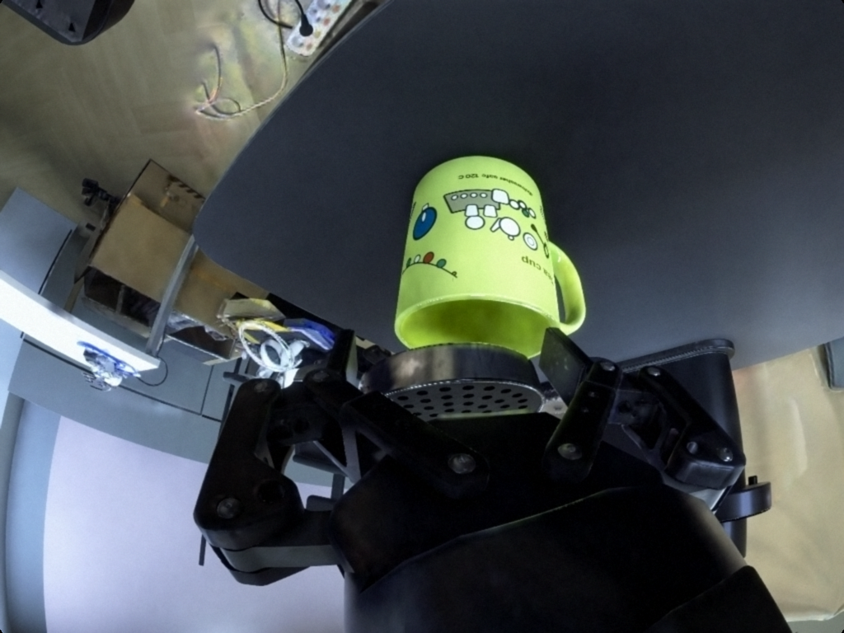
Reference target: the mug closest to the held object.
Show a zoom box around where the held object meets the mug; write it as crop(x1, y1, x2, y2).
crop(300, 140, 680, 520)
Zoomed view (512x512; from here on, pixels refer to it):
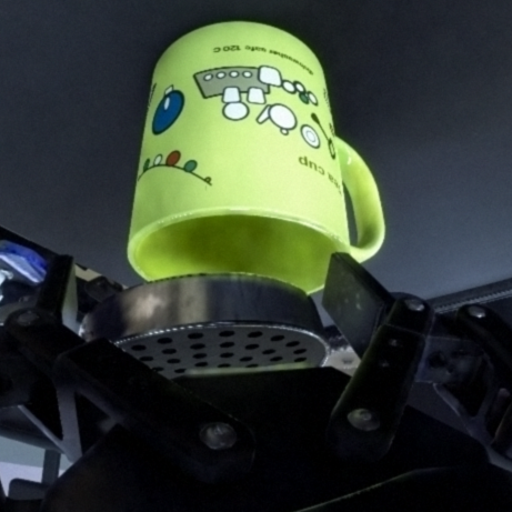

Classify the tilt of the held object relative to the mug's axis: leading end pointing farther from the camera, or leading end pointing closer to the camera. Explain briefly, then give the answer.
If it were straight, the held object would be seen about 73° from end-on
It's seen about 67° from end-on
Its rear end leans 73 - 67 = 6° closer to the camera, so its leading end points farther from the camera
Final answer: farther

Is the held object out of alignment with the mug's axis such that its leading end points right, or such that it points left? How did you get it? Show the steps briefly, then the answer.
Leading end at x=199, y=329
10 mm back along its center line: x=201, y=355
If it were straight, that would be at x=197, y=356
The difference has a component of 4.2 px right
At about 2.82 px/mm, that's 4.2 / 2.82 = 1.5 mm
Its rear end leans asin(1.5 / 10) = 9° that way, so its leading end points left
Final answer: left

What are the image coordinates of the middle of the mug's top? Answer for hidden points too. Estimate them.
x=239, y=267

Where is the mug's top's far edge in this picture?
x=234, y=304

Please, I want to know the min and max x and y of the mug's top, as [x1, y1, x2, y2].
[127, 209, 350, 304]

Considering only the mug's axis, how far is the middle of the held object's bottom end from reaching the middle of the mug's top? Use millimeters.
25.7 mm

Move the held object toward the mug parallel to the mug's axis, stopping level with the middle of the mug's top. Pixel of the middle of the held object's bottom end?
x=202, y=264

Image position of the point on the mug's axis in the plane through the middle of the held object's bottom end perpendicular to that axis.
x=238, y=331
